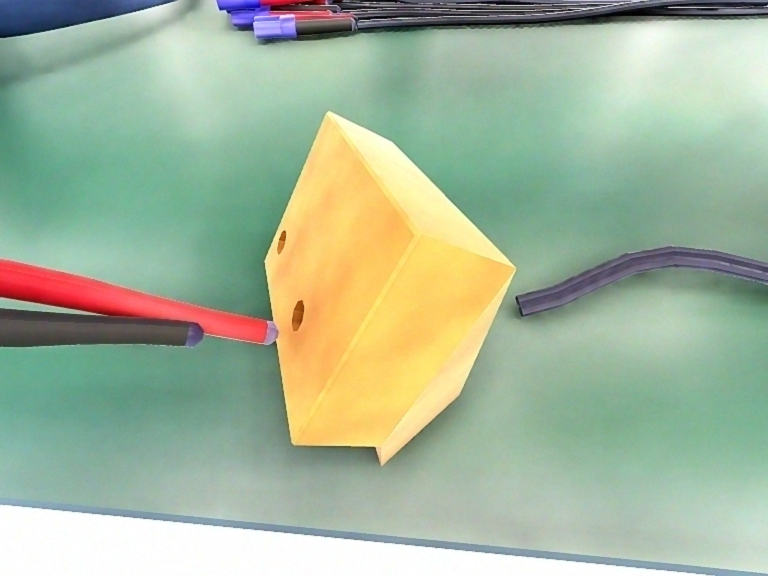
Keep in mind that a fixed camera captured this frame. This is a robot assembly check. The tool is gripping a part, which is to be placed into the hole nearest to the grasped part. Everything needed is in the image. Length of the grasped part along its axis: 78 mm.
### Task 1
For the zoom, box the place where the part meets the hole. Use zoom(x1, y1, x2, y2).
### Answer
zoom(160, 200, 380, 420)
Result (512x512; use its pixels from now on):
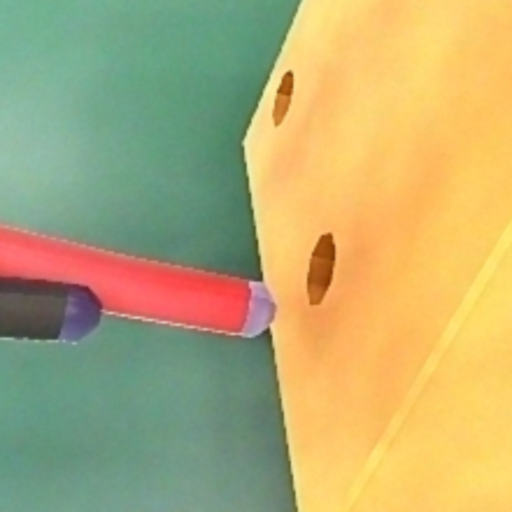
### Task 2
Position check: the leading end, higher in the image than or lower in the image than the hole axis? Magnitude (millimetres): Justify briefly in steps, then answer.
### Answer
Leading end at (273, 312), hole at (320, 268)
Gap along the axis ≈ 4.0 mm
Pushed straight in, it lands at (314, 318)
Its miss has a component of 50.2 px down in the image
Scale that way ≈ 10.33 px/mm
Offset = 50.2 / 10.33 = 4.9 mm
Answer: Lower, 4.9 mm
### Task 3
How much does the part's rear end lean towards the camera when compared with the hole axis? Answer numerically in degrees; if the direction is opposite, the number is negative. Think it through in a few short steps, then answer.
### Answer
If it were straight, the part would be seen about 72° from end-on
It's seen about 73° from end-on
Its rear end leans 73 - 72 = 1° farther from the camera, so its leading end points closer to the camera
Answer: -1
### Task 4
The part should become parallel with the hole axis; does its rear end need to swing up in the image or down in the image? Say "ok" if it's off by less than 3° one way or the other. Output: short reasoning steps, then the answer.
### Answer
Leading end at (273, 312)
20 mm back along its center line: (41, 280)
If it were straight, that would be at (42, 274)
The difference has a component of 5.6 px down in the image
At about 12.12 px/mm, that's 5.6 / 12.12 = 0.5 mm
Its rear end leans asin(0.5 / 20) = 1° that way, so its leading end points up in the image
Answer: ok
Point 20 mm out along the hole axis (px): (105, 227)
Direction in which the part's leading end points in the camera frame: [0.84, 0.19, 0.51]
